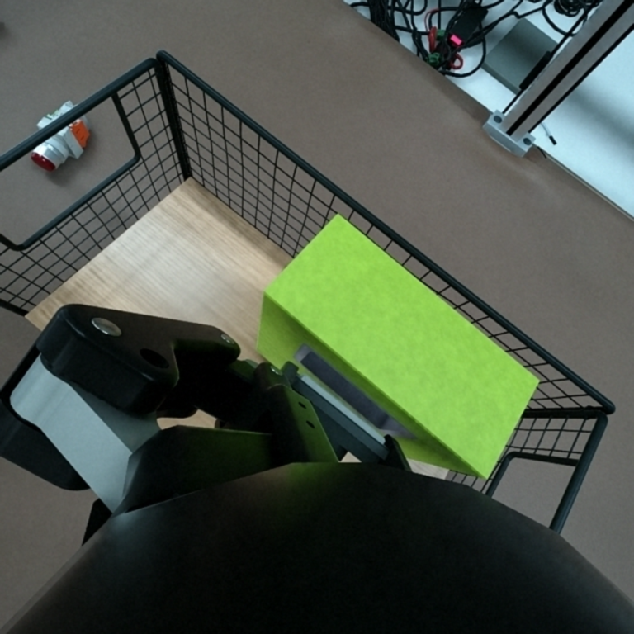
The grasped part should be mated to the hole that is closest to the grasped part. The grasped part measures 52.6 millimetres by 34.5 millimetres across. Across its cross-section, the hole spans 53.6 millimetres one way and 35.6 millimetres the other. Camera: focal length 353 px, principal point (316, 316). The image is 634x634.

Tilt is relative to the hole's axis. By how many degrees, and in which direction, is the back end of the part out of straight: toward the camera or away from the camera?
12°, away from the camera
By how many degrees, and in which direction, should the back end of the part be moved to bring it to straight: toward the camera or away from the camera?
12°, toward the camera
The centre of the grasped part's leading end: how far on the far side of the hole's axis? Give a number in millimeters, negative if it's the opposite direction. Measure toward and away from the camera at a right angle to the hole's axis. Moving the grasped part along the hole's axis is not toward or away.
-4
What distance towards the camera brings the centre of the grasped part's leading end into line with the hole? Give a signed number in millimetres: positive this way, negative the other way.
-4
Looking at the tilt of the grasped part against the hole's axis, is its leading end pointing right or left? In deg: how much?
1° right
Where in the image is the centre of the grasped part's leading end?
(341, 402)
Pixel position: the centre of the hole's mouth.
(348, 393)
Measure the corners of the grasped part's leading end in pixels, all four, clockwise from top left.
(302, 370), (372, 426), (387, 440), (304, 374)
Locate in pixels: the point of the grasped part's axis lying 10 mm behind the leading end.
(327, 420)
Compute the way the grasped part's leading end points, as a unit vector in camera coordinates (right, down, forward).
[0.62, -0.77, 0.12]
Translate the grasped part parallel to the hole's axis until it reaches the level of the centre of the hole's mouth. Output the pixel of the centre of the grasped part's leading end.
(349, 391)
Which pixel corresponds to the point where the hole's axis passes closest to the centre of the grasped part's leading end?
(340, 403)
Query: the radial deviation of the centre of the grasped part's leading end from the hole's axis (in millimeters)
4
